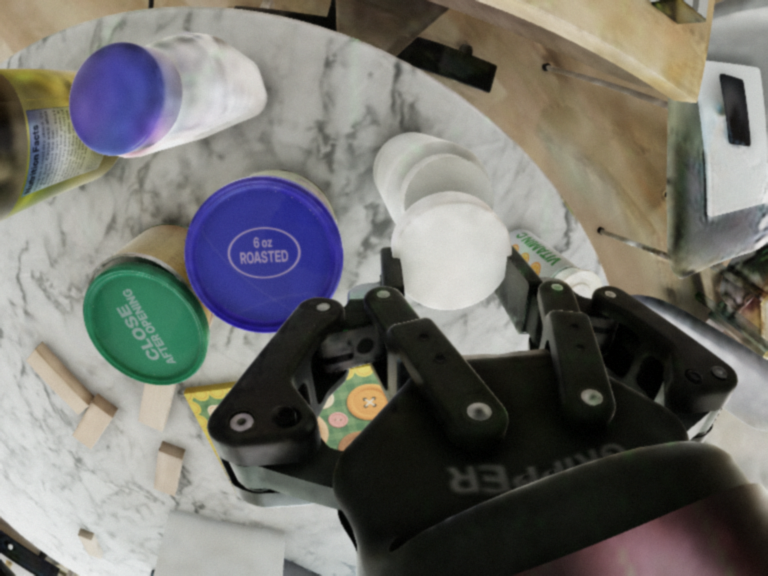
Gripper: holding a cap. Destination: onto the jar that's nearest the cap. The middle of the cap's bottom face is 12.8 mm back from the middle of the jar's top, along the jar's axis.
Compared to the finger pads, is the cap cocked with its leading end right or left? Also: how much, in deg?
Right, 1°

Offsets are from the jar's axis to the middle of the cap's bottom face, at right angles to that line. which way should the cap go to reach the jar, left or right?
right

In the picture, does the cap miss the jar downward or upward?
It misses downward in the picture.

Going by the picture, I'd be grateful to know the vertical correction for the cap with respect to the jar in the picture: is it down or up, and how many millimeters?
Up, 15 mm

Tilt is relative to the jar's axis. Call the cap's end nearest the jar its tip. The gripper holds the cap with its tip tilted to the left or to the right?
The tip is tilted to the right.

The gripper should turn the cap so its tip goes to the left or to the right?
So the tip goes to the left.

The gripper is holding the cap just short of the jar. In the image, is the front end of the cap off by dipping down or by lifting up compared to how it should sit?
up

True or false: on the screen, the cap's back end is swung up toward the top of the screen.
False

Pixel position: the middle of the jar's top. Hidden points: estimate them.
(450, 203)

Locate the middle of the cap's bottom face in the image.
(447, 245)

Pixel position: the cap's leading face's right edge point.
(502, 245)

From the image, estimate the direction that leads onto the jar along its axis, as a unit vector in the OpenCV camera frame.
[-0.11, -0.43, 0.90]

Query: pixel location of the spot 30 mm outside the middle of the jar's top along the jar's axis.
(472, 222)

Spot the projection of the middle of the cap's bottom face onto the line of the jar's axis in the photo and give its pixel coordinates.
(458, 210)

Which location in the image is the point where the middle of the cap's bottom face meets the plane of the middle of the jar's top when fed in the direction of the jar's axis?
(440, 235)
